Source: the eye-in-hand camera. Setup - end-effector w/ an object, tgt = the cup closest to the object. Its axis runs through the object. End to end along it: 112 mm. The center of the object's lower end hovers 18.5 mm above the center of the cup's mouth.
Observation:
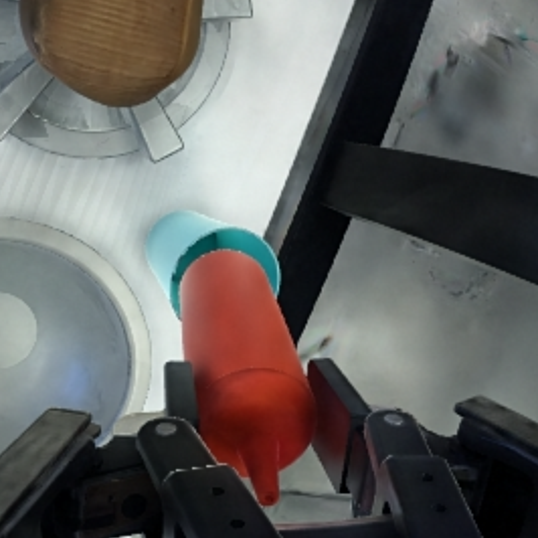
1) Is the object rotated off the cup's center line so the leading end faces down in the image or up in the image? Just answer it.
up

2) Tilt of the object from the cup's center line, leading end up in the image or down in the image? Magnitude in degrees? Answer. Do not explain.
7 deg up

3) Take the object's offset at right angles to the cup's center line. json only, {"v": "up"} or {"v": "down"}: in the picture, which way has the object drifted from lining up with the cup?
{"v": "up"}

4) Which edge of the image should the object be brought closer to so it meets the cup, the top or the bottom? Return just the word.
bottom

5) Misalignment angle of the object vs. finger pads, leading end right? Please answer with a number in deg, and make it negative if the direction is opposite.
1

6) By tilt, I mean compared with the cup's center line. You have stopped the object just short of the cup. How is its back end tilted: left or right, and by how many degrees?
Left, 14°

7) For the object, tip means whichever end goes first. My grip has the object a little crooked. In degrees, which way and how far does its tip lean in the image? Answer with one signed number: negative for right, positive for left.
-14°

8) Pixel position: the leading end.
(223, 290)

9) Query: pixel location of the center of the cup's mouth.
(226, 285)

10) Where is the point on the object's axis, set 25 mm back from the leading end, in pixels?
(230, 320)

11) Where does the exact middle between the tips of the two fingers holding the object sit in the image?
(246, 390)

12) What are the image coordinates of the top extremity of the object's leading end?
(226, 248)

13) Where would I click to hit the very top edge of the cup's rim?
(228, 229)

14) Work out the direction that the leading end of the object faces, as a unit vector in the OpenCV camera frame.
[0.02, -0.46, 0.89]

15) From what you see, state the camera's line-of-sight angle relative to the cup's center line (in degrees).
27

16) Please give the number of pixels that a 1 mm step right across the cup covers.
2.3

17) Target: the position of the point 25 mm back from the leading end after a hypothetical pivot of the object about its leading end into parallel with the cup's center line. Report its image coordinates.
(248, 311)

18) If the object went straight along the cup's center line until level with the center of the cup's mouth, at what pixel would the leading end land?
(208, 276)
